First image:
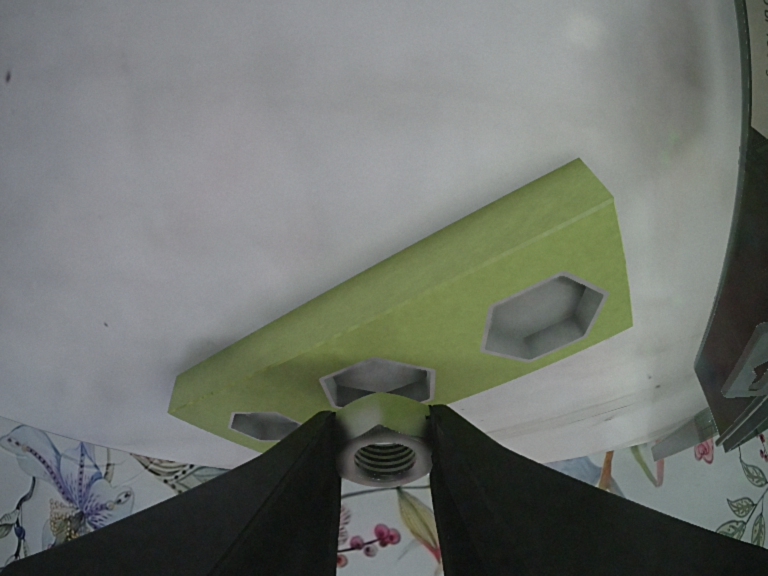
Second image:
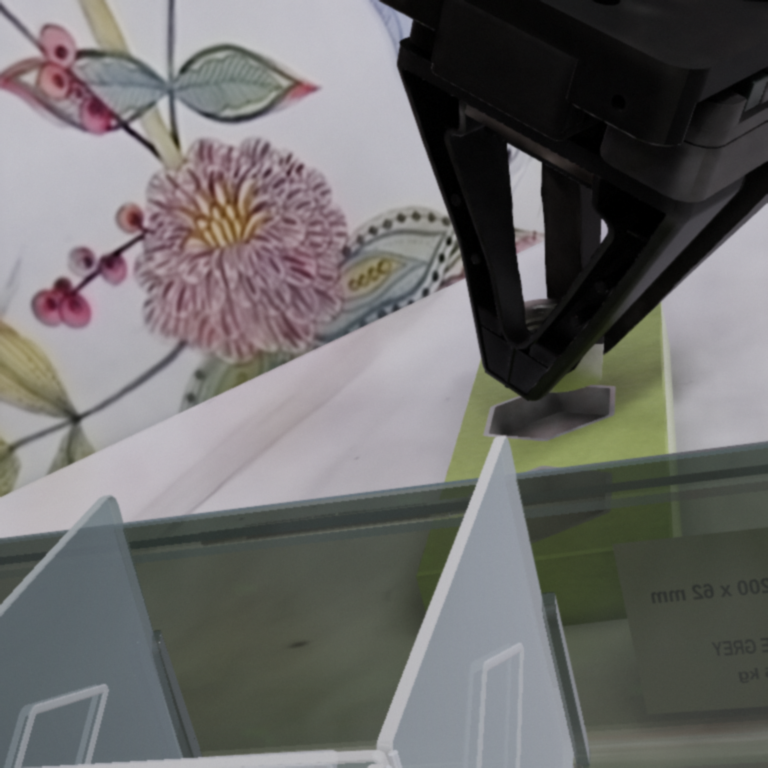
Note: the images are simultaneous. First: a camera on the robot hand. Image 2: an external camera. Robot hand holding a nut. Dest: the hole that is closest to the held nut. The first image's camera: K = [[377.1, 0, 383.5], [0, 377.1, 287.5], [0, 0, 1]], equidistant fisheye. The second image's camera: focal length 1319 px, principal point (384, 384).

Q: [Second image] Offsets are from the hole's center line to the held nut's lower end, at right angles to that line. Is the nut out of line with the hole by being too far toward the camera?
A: Yes

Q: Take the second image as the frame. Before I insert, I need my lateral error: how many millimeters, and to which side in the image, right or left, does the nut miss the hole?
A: 2 mm, right

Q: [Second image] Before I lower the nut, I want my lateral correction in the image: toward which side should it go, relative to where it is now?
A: The left.

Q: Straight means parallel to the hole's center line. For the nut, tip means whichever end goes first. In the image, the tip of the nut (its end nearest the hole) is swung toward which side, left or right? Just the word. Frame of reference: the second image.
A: left

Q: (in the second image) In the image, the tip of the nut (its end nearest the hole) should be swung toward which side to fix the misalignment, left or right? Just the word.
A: right

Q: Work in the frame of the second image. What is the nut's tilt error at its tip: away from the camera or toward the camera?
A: The tip is off by 11° away from the camera.

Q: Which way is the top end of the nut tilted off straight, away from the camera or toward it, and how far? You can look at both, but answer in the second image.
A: Toward the camera, 11 degrees

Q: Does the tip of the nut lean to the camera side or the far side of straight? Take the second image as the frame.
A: It leans to the far side, by 11°.
